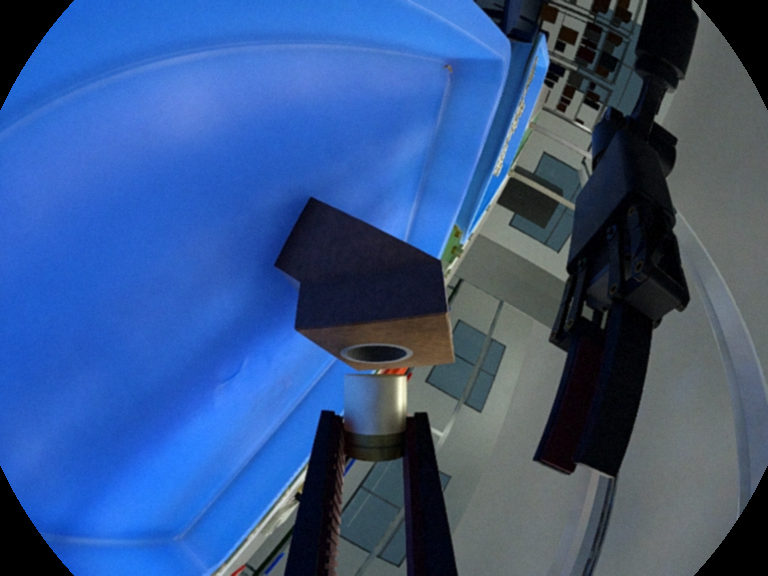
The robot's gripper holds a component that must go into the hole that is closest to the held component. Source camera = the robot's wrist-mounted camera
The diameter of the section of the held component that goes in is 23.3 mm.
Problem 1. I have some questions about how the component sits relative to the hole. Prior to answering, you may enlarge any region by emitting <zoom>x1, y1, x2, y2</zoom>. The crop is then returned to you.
<zoom>290, 300, 500, 510</zoom>
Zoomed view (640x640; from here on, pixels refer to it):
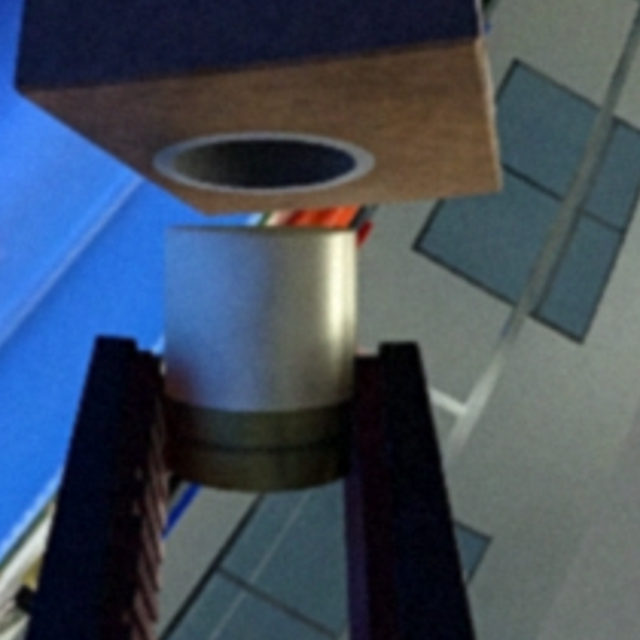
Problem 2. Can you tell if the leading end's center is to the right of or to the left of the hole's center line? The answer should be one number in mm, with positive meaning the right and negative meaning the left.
0
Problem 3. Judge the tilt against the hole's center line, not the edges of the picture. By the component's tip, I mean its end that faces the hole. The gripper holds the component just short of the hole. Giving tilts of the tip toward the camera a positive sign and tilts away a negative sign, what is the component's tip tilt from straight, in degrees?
+14°
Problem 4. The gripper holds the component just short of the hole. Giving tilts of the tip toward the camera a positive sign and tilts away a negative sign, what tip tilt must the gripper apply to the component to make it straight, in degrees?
-14°
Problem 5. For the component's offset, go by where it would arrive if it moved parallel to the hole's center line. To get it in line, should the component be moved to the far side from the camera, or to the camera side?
To the far side from the camera, 6 mm.
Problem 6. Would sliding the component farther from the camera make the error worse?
No
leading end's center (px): (260, 228)
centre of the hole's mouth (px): (263, 166)
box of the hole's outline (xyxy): [171, 138, 356, 189]
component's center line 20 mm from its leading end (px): (260, 387)
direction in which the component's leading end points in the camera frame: [0.00, -0.96, 0.26]
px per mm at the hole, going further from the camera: 2.1
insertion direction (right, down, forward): [-0.01, -0.88, 0.48]
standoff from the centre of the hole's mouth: 10 mm
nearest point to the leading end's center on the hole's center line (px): (263, 237)
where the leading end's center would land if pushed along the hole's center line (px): (260, 153)
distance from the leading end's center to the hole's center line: 6 mm
